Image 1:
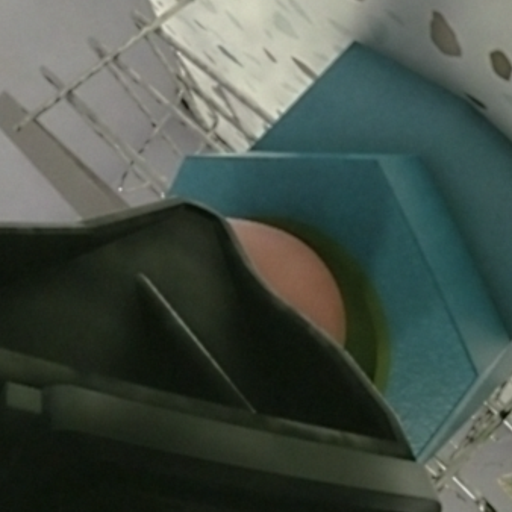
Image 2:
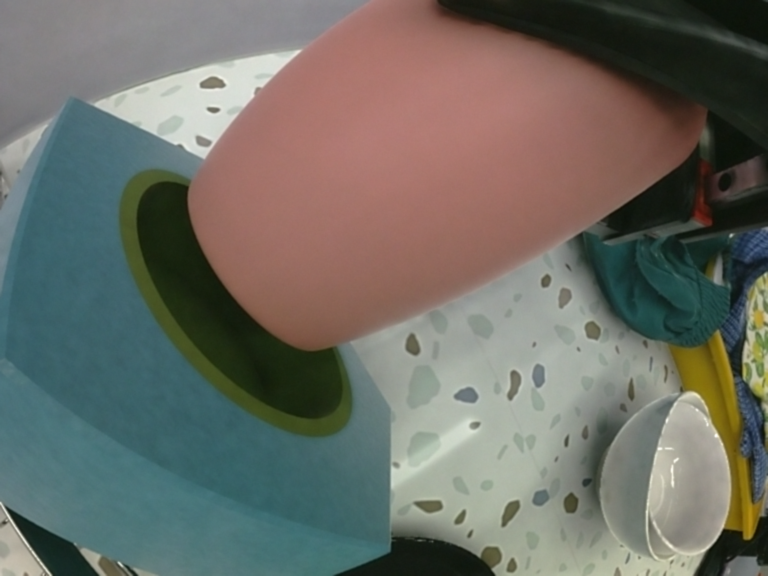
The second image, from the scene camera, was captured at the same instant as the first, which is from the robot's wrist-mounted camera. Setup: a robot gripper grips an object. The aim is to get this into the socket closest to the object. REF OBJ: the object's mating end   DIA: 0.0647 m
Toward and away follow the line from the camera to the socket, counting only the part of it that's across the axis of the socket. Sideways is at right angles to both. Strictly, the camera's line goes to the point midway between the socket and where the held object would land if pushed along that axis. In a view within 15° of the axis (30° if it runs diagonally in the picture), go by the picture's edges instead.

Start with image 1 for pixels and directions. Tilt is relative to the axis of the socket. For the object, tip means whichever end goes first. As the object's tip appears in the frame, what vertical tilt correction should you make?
Tip tilted down

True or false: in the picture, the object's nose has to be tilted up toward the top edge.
False

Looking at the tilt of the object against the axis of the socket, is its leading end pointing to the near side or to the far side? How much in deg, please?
far side, 1°

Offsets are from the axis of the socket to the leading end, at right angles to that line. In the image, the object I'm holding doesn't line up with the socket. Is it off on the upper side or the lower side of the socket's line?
upper

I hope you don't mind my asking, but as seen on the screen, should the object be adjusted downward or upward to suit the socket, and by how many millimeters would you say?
Downward, 8.2 mm
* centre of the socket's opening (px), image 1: (270, 344)
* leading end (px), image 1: (261, 317)
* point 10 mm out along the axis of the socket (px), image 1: (252, 352)
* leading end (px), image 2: (260, 261)
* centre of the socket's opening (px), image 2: (252, 289)
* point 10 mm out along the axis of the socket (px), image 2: (285, 262)
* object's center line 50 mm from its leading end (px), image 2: (431, 142)
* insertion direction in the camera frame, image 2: [-0.80, 0.60, 0.07]
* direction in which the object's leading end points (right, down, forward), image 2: [-0.83, 0.55, 0.09]
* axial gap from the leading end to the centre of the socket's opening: 3.4 mm
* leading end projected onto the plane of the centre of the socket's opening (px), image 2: (250, 269)
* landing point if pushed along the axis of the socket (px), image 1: (267, 314)

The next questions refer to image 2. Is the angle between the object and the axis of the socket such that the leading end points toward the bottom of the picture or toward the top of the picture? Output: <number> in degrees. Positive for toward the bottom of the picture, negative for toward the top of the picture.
-3

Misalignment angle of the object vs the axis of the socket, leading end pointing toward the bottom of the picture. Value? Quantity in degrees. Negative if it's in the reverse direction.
-3
